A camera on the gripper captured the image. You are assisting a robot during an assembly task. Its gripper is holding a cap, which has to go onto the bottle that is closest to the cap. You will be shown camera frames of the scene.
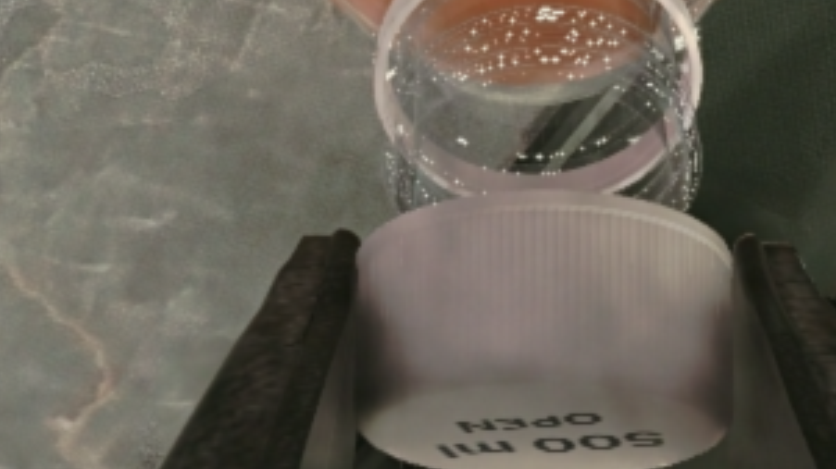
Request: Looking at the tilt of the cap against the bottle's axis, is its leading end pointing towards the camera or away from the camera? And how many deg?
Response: Towards, 22°

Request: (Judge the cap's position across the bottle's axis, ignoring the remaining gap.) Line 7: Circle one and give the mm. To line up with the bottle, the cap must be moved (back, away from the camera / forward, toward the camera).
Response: Forward, toward the camera, 1.6 mm

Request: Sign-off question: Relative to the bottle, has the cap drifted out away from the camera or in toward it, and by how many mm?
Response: Out away from the camera, 1.6 mm

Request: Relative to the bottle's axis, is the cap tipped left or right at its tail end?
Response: Left

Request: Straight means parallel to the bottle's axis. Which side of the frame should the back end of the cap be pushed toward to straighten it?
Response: Right

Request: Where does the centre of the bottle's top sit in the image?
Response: (538, 186)

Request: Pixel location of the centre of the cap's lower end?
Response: (542, 269)

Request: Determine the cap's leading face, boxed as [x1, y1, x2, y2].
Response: [355, 189, 731, 332]

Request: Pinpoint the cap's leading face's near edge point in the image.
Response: (536, 188)

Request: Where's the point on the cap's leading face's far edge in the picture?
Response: (547, 333)

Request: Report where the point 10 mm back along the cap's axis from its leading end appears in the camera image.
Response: (542, 387)

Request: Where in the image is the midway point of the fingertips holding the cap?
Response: (543, 237)

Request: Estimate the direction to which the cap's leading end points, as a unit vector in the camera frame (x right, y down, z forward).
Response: [0.01, -0.93, 0.37]

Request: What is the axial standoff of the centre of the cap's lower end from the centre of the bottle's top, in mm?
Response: 8.2 mm

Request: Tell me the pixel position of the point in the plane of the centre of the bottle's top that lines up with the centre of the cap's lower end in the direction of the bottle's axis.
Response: (539, 200)
